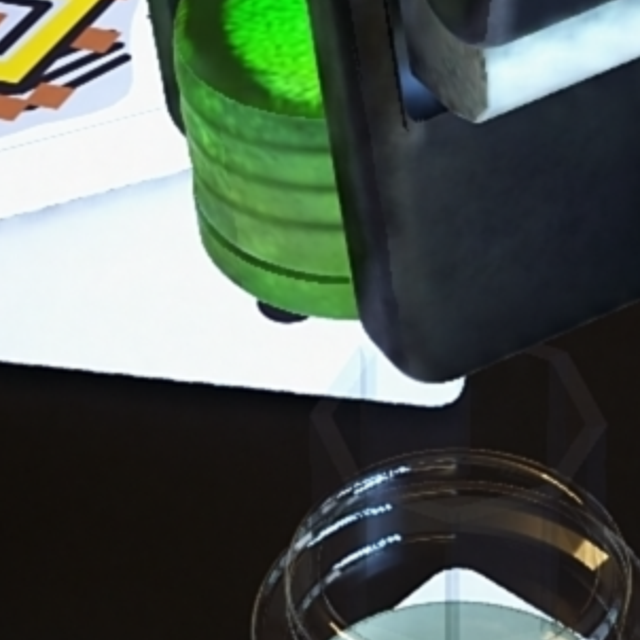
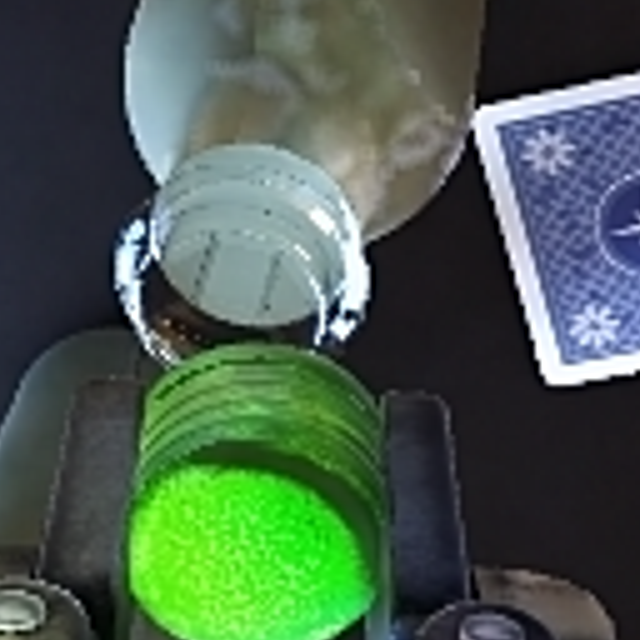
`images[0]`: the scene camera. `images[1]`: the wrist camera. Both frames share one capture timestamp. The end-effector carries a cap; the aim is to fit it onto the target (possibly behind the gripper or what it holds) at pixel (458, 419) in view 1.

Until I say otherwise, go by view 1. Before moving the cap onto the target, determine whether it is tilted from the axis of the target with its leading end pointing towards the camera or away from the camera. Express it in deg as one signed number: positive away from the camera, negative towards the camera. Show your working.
Leading end at [385, 208]
10 mm back along its center line: [369, 90]
If it were straight, that would be at [384, 97]
The difference has a component of 7.8 px away from the camera
At about 9.62 px/mm, that's 7.8 / 9.62 = 0.8 mm
Its rear end leans asin(0.8 / 10) = 5° that way, so its leading end points towards the camera
So: -5
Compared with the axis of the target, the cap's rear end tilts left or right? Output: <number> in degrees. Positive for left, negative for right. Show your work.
Leading end at [385, 208]
10 mm back along its center line: [369, 90]
If it were straight, that would be at [384, 97]
The difference has a component of 15.6 px left
At about 14.77 px/mm, that's 15.6 / 14.77 = 1.1 mm
Its rear end leans asin(1.1 / 10) = 6° that way, so its leading end points right
So: 6
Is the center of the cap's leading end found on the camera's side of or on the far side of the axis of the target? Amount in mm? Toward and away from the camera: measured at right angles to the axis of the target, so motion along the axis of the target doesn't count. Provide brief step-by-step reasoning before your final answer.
View 1: leading end at [385, 208], target at [458, 419]
View 2: leading end at [259, 451], target at [212, 376]
Let g be the gap along the axis, d the offset away from view 1's camera, and s the offset to the right in view 1
s ≈ -5.0 mm
In view 1 it looks 14.5 mm out along the axis: 0.73 g + 0.69 d + 0.01 s = 14.5
In view 2 it looks 6.6 mm across the axis (right is positive): 0.96 d - 0.28 s = 6.6
Solving: g = 14.8 mm, d = 5.4 mm
So: 5.4 mm to the far side
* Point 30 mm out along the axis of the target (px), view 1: [459, 92]
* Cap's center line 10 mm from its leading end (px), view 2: [257, 508]
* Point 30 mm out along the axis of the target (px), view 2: [160, 551]
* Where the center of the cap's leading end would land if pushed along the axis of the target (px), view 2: [279, 370]
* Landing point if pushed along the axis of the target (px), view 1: [386, 366]
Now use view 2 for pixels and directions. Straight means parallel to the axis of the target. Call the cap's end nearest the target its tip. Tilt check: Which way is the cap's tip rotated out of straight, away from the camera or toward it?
The tip is rotated 4° away from the camera.
